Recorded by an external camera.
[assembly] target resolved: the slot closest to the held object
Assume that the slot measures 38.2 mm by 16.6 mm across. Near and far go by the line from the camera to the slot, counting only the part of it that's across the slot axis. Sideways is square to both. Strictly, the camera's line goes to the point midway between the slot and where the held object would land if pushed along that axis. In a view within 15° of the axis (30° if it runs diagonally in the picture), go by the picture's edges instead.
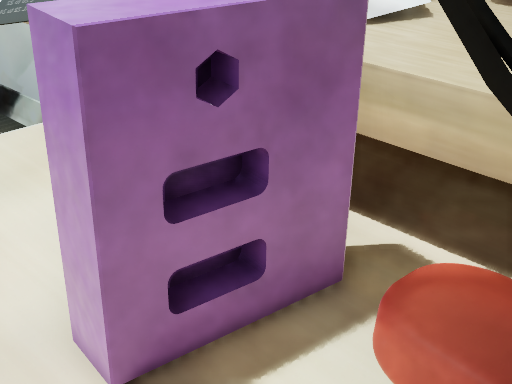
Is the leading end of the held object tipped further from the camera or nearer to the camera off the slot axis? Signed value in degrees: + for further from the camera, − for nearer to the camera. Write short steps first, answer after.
If it were straight, the held object would be seen about 60° from end-on
It's seen about 67° from end-on
Its tail end leans 67 - 60 = 7° further from the camera, so its leading end points nearer to the camera
So: -7
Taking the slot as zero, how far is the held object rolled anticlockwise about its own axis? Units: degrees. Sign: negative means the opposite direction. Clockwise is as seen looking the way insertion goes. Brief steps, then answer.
Across its leading end, its midline runs from [392, 319] to [401, 273]
Matched to the slot, that would run from [392, 318] to [401, 273]
So it's rolled about 1° clockwise
So: -1
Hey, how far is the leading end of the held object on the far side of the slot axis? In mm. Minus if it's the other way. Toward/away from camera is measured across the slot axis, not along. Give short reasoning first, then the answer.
Leading end at [396, 296], slot at [218, 184]
Gap along the axis ≈ 69.5 mm
Pushed straight in, it lands at [219, 184]
Its miss has a component of 0.9 px further from the camera
Scale that way ≈ 2.47 px/mm
Offset = 0.9 / 2.47 = 0.4 mm
So: 0.4
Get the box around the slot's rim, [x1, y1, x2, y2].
[162, 147, 268, 223]
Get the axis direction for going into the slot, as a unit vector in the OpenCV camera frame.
[-0.61, -0.37, 0.70]
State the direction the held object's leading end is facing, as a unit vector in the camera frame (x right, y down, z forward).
[-0.69, -0.38, 0.61]
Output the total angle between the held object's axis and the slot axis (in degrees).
7 degrees
